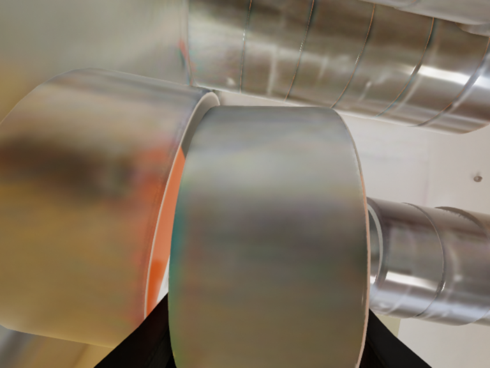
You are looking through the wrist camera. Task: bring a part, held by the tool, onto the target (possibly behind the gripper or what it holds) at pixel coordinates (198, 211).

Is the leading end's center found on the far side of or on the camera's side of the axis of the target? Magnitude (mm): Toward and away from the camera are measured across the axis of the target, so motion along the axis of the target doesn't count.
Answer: Hard to tell from this view: probably between 9 mm to the camera's side and 5 mm to the far side. A closer look or another angle would help.

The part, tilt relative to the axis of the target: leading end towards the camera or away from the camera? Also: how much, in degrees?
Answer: away, 8°

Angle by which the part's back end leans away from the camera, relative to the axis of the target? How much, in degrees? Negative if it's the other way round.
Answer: -8

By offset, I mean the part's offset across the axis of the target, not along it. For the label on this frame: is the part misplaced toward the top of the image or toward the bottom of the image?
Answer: Bottom

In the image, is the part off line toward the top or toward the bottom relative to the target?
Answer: Toward the bottom

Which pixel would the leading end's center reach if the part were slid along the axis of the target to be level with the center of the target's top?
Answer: [195, 223]

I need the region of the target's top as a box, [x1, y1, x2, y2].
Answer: [144, 91, 221, 351]

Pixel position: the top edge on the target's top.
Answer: [221, 109]

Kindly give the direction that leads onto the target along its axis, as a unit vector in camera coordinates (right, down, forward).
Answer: [-0.98, -0.19, -0.02]

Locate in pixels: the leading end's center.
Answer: [217, 228]

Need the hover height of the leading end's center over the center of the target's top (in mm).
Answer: 13 mm

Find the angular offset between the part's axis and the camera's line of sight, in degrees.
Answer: 78°

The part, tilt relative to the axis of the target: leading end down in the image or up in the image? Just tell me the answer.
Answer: down

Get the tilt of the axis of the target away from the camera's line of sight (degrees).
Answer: 81°

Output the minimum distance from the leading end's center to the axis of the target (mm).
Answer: 7 mm
